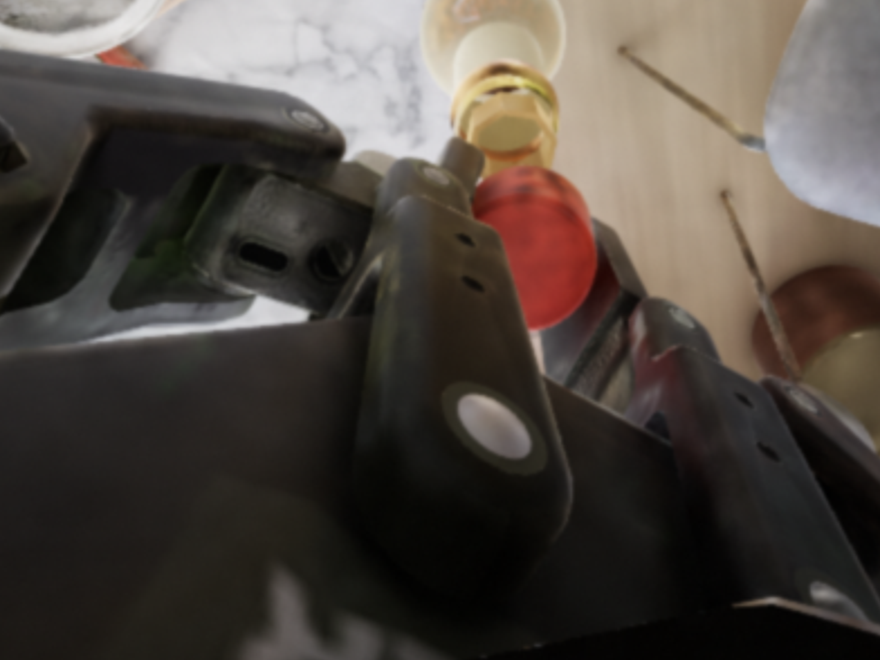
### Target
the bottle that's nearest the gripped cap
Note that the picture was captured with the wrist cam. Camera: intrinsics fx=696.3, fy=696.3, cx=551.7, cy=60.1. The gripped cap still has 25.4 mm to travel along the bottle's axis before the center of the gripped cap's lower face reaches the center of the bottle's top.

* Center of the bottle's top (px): [512, 150]
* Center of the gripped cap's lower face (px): [524, 229]
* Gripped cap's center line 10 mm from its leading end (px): [524, 256]
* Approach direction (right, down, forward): [-0.13, -0.31, 0.94]
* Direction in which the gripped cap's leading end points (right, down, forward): [-0.04, -0.21, 0.98]
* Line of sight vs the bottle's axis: 26°
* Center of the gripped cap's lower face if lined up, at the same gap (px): [522, 211]
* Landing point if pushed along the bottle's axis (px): [514, 165]
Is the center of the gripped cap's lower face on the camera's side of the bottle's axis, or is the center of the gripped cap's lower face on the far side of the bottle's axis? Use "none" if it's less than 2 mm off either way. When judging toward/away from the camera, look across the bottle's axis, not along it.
Far side
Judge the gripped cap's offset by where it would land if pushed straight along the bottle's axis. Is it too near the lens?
No
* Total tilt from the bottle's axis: 8°
